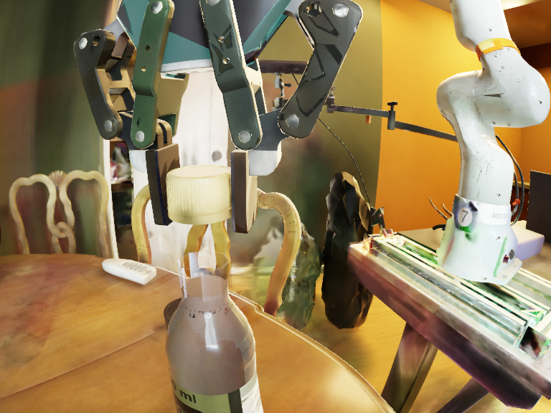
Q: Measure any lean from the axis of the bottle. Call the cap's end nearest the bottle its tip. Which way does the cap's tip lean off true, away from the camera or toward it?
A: Away

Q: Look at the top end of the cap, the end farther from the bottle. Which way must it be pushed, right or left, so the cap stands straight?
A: Right

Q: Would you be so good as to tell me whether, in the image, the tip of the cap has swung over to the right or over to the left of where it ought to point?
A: It has swung 2° over to the right.

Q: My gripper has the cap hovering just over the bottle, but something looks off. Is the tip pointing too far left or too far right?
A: Too far right.
